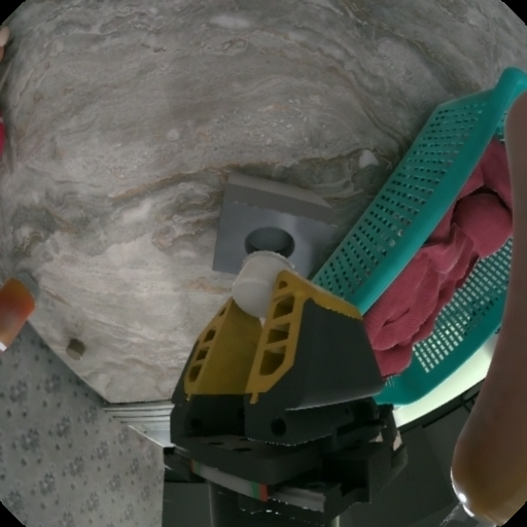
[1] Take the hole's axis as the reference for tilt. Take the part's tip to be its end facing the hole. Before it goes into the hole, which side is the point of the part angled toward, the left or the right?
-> It's angled toward the right.

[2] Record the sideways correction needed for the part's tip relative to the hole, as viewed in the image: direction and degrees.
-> Left, 15.5°

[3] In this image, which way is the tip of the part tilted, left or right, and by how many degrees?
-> Right, 15.5 degrees

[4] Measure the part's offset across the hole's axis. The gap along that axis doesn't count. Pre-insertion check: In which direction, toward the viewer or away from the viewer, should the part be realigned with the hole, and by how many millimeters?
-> Away from the viewer, 17 mm

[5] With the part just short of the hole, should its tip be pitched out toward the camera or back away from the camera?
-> Out toward the camera

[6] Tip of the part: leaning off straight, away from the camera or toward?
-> Away
